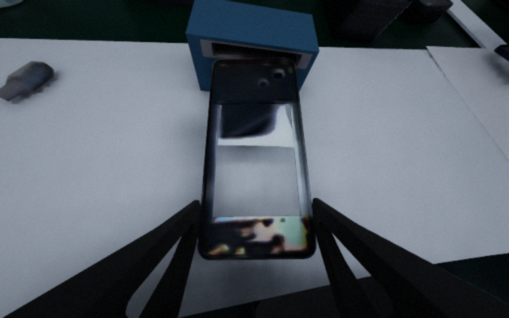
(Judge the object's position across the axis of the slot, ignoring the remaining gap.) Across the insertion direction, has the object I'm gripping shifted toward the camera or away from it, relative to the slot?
It has shifted away from the camera.
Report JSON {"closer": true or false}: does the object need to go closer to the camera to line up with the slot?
{"closer": true}
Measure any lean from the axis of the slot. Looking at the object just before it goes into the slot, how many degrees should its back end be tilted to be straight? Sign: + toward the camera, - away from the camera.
+4°
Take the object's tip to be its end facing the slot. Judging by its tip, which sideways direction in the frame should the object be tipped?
Right
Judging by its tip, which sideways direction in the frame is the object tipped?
Left
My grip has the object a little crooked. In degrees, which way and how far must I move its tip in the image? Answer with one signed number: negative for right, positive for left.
-2°
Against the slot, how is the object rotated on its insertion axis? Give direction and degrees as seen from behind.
Anticlockwise 7°
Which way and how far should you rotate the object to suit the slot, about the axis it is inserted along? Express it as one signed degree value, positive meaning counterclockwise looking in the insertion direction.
-7°
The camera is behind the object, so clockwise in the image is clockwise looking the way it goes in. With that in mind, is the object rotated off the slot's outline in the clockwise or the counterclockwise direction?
It's rotated off in the counterclockwise direction.
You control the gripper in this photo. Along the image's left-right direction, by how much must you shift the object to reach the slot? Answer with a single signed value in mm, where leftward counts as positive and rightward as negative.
-3.2 mm
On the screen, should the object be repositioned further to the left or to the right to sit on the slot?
It should be repositioned further to the right.
